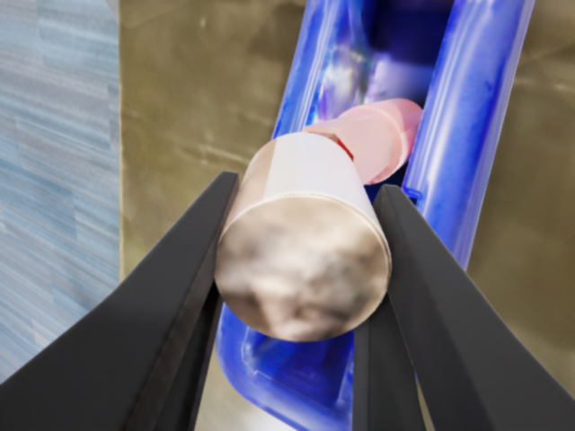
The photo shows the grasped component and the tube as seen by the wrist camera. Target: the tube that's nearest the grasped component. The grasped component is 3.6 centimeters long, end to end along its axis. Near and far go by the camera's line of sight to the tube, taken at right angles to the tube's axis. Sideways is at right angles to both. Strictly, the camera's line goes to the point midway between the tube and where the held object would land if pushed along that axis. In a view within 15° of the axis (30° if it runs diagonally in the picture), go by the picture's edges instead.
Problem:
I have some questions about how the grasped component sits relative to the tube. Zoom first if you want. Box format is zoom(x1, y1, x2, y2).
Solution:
zoom(120, 30, 460, 370)
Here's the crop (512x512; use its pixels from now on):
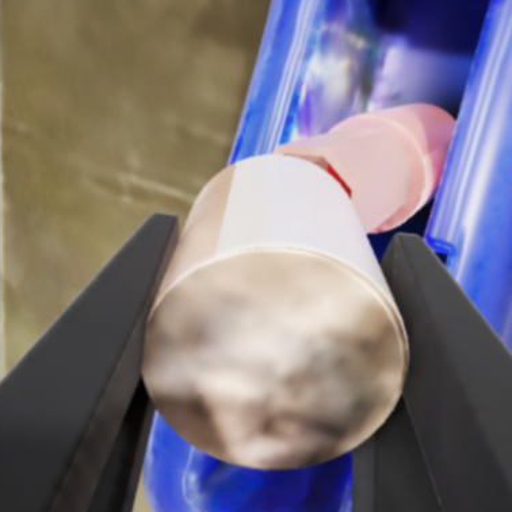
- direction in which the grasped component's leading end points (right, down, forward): [0.03, -0.42, 0.90]
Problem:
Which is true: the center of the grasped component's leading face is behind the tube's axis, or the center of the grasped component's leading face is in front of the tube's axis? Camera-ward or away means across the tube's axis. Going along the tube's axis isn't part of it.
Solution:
behind
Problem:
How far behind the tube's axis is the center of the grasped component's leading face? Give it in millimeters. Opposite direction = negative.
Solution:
3
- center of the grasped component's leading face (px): (272, 237)
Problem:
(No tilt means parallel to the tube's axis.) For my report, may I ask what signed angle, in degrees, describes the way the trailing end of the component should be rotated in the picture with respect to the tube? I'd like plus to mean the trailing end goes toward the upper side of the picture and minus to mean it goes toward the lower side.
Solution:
+17.9°
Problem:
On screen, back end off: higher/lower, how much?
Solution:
Lower, 17.9°
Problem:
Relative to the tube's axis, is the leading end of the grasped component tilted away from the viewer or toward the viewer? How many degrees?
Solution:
away, 21.3°
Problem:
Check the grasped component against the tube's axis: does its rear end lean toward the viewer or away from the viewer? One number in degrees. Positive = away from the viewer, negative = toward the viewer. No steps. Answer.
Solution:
-21.3
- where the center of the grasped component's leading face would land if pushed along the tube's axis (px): (295, 225)
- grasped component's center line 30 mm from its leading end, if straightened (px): (148, 304)
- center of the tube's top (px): (301, 206)
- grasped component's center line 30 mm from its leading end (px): (273, 339)
